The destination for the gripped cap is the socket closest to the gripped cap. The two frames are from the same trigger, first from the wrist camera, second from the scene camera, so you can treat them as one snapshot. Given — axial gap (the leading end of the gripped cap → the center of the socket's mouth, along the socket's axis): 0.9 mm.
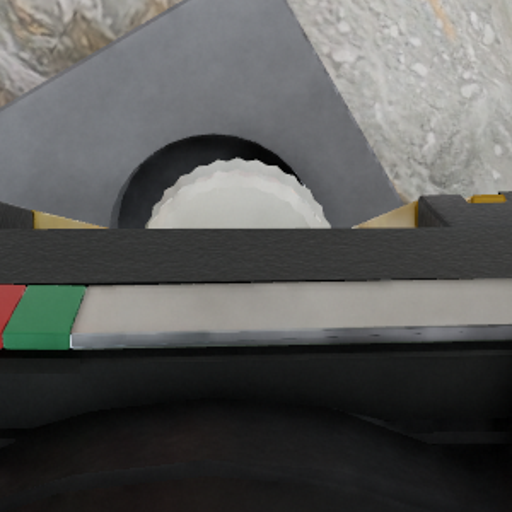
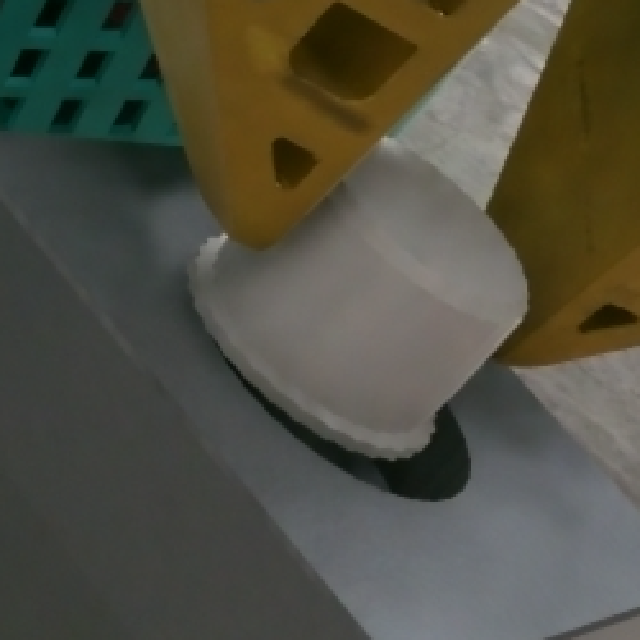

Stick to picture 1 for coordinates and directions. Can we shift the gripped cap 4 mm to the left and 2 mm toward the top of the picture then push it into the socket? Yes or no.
Yes. It's already straight, so go ahead.
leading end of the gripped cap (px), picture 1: (237, 253)
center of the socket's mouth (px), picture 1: (213, 239)
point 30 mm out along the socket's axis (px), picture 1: (208, 274)
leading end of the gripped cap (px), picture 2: (310, 349)
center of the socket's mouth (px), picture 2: (340, 380)
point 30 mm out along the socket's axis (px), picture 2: (507, 180)
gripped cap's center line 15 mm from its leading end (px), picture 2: (394, 252)
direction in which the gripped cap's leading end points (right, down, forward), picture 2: [-0.63, 0.68, 0.39]
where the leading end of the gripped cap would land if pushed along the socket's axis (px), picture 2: (305, 354)
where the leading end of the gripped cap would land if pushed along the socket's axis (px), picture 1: (237, 252)

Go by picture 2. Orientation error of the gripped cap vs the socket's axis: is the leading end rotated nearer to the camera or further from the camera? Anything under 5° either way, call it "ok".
ok
